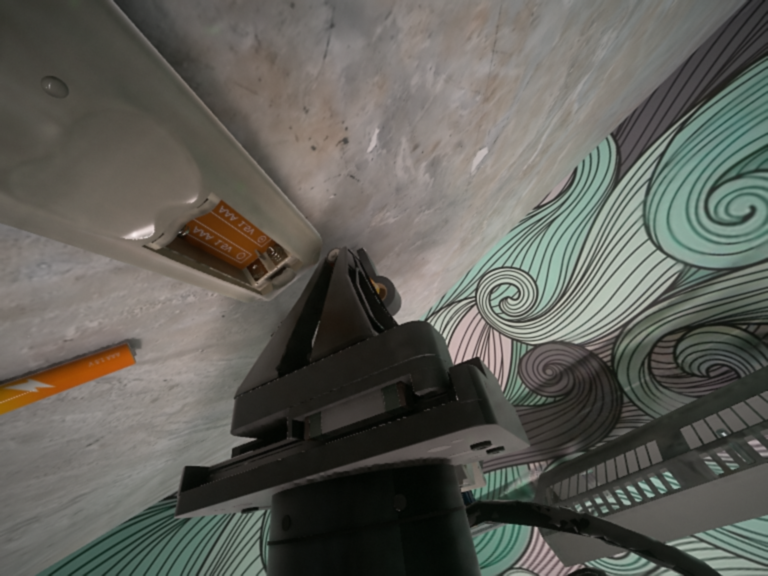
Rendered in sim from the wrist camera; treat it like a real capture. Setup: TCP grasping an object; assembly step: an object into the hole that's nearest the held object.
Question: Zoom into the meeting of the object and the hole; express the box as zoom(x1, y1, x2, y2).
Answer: zoom(340, 240, 440, 340)
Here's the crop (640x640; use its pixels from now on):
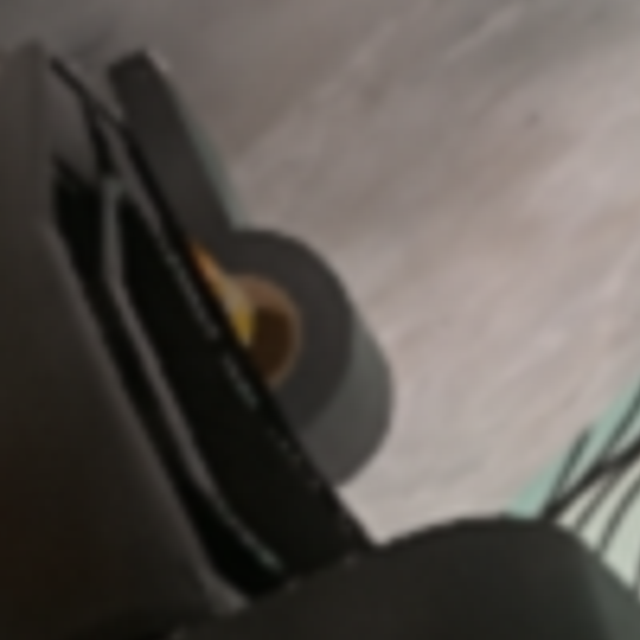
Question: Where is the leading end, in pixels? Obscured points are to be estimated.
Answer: [208, 335]
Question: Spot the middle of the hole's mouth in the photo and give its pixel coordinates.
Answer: [238, 337]
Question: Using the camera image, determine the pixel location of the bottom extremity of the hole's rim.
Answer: [238, 391]
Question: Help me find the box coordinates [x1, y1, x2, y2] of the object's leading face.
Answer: [162, 289, 255, 382]
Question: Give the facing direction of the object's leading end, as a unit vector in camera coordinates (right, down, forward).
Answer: [0.43, 0.46, 0.78]
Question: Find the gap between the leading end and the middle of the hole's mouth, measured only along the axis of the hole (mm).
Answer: 7.0
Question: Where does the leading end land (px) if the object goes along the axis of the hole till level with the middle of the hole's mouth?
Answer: [223, 351]
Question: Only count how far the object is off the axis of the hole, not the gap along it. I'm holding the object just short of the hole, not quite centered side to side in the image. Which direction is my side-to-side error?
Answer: Leftward.
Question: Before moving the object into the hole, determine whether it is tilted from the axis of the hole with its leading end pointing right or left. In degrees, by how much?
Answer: Unclear from this view: somewhere between 5 deg left and 44 deg right. I'd look again from closer, or from another side.
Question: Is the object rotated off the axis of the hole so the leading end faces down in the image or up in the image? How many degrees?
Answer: Hard to tell from this view: somewhere between 4 deg up and 44 deg down. I'd look again from closer, or from another side.
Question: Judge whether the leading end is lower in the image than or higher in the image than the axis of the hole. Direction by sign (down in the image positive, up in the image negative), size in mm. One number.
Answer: 1.4
